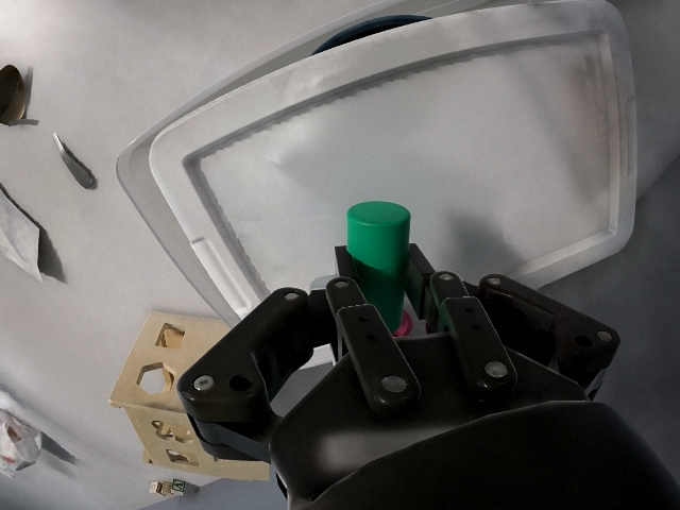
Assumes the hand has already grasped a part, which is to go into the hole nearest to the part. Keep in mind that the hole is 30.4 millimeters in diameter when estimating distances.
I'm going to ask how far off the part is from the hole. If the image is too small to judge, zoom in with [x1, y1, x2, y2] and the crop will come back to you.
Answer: [240, 140, 470, 370]
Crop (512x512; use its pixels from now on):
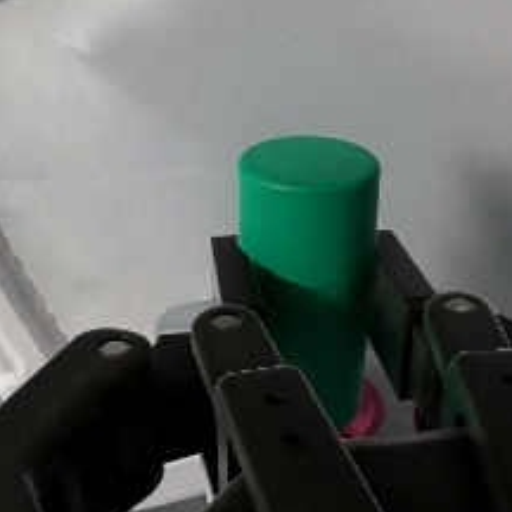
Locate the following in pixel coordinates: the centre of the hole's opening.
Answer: (310, 409)
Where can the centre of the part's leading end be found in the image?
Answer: (300, 401)
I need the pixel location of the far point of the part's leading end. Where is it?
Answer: (298, 365)
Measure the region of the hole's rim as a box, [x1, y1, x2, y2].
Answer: [247, 369, 372, 454]
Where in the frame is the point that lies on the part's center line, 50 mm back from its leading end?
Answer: (308, 210)
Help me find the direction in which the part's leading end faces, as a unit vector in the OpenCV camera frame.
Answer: [0.02, 0.88, 0.48]
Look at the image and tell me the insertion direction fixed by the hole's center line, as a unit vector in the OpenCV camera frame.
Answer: [0.10, 0.85, 0.52]
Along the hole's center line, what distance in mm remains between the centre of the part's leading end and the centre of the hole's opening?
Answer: 2.8 mm
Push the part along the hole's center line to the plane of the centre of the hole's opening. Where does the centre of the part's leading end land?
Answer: (301, 410)
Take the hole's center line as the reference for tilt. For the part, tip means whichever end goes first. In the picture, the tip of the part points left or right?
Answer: left
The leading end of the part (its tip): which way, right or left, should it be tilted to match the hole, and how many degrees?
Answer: Right, 4.5°
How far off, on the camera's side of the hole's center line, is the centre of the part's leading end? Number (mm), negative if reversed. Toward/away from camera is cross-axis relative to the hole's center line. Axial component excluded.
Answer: -0.1
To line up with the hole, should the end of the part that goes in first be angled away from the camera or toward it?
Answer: away
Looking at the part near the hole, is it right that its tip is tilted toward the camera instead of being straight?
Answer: Yes
